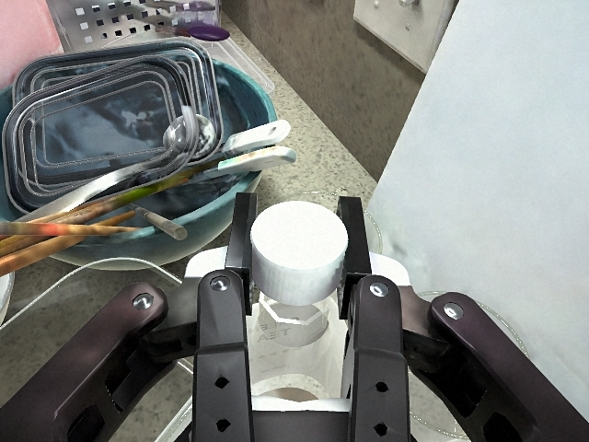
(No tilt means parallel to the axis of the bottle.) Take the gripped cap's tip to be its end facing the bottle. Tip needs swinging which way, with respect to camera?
Away from the camera.

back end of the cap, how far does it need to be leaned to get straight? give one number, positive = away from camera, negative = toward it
-5°

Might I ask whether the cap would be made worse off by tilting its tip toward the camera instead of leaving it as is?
Yes

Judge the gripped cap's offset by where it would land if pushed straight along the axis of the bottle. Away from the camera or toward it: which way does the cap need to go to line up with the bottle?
toward

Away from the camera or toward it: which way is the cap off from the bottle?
away

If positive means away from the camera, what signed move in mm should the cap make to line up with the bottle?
-5 mm
